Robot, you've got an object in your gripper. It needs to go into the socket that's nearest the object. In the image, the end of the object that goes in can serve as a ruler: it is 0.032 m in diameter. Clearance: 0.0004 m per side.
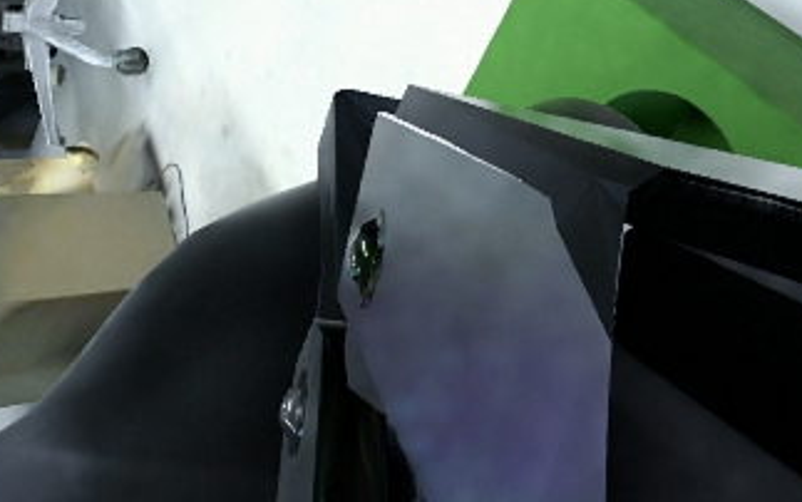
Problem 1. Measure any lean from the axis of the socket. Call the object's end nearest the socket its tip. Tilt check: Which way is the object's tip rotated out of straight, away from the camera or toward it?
The tip is rotated 9° away from the camera.
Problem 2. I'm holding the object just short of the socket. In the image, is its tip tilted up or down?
Up
